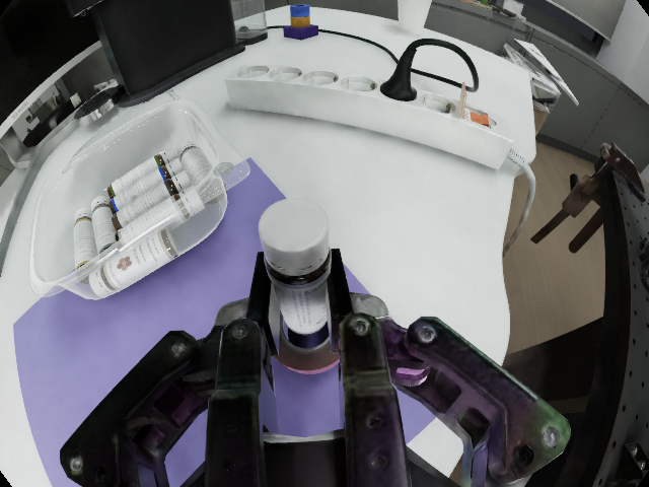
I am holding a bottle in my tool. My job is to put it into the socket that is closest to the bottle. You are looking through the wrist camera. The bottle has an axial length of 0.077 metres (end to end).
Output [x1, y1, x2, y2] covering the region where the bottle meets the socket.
[210, 190, 410, 390]
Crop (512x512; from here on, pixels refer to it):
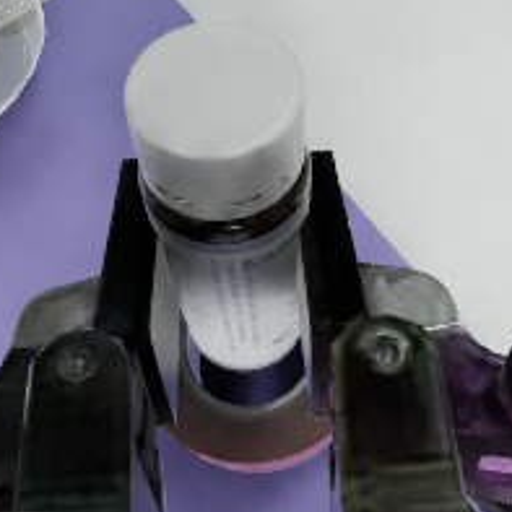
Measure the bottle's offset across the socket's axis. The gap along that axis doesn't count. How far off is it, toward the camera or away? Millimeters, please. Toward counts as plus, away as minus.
-4 mm
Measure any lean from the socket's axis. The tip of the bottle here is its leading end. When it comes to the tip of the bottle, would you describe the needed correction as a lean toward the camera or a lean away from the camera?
Away
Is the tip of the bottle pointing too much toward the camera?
Yes
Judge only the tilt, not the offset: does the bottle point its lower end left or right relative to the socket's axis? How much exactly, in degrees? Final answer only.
left, 1°
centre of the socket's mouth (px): (249, 343)
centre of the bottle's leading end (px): (246, 321)
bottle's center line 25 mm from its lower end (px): (238, 272)
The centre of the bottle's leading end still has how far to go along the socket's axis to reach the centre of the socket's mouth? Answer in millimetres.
Unclear from nearly end-on: roughly 0 to 8 mm. A look from the side would help.
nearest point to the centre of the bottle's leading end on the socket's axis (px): (249, 341)
